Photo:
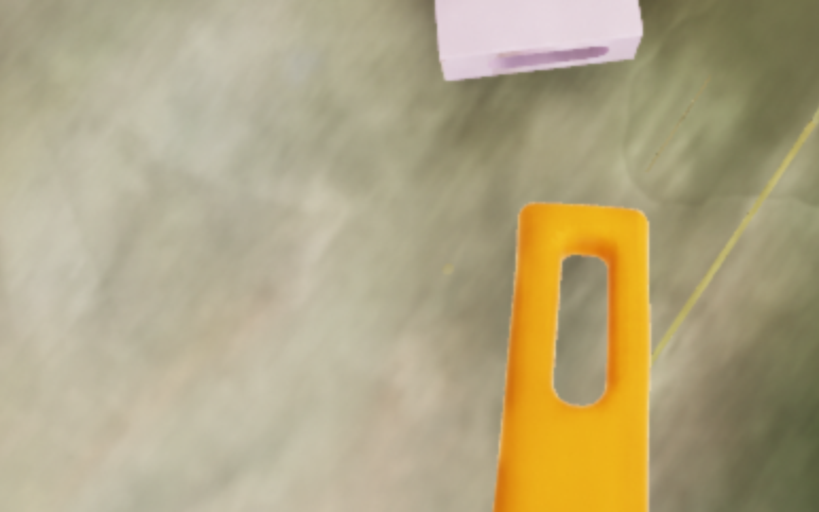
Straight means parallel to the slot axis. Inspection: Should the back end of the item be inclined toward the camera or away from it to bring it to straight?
The back end should be inclined 30.6° away from the camera.

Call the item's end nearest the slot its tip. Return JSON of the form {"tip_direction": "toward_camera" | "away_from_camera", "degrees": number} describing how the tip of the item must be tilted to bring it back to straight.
{"tip_direction": "toward_camera", "degrees": 30.6}

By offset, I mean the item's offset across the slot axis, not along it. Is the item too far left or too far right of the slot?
right

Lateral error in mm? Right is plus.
3 mm

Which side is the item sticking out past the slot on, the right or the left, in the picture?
right

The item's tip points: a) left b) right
b

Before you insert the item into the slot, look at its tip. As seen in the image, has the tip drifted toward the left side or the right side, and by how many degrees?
The right side, 8.3 degrees

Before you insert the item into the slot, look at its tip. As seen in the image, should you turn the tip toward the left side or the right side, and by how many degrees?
The left side, 8.3 degrees

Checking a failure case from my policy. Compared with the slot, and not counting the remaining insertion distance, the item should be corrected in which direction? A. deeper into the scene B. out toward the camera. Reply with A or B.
A
